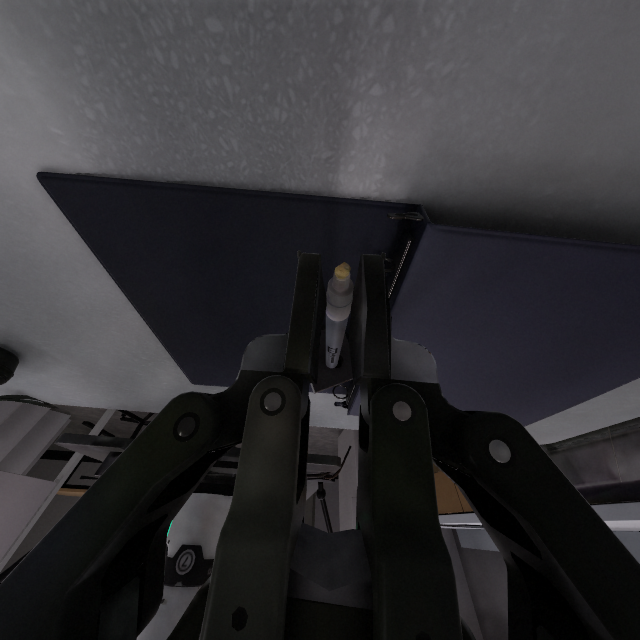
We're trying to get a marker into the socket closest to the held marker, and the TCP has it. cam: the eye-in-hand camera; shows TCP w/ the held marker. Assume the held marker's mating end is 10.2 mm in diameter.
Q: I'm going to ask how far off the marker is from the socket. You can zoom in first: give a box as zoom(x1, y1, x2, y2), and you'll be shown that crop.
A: zoom(270, 310, 370, 410)
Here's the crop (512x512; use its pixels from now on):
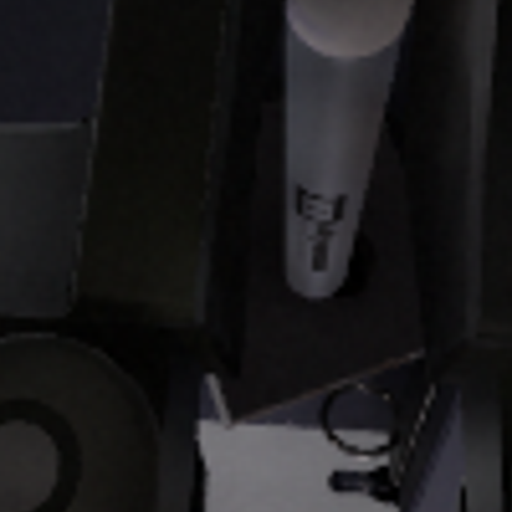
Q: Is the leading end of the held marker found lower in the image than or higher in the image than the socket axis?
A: lower
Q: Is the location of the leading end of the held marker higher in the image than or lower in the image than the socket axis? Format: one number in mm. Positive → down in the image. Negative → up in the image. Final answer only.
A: 1.8
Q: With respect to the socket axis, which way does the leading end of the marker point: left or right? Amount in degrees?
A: 5° right
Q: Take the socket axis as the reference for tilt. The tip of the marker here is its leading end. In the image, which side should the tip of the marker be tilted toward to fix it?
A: Left
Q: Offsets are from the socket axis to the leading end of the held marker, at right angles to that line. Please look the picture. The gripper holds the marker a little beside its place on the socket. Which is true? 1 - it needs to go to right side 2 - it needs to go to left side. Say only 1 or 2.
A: 1
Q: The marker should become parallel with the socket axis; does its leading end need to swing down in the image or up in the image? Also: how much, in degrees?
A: 2° up
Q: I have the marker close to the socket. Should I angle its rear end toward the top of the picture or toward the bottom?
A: Bottom
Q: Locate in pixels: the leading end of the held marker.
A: (315, 268)
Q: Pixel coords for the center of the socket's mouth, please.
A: (341, 259)
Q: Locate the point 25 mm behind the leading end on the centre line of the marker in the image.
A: (320, 230)
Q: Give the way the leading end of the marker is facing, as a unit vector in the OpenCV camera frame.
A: [0.02, 0.41, 0.91]
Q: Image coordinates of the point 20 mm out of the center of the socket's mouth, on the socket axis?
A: (358, 234)
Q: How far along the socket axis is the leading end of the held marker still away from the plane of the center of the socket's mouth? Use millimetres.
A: Unclear from nearly end-on: probably 0 to 12 mm. A look from the side would help.
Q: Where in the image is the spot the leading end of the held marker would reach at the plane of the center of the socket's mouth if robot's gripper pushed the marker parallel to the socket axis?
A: (314, 270)
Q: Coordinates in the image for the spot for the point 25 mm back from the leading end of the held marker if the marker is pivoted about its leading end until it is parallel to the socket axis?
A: (334, 237)
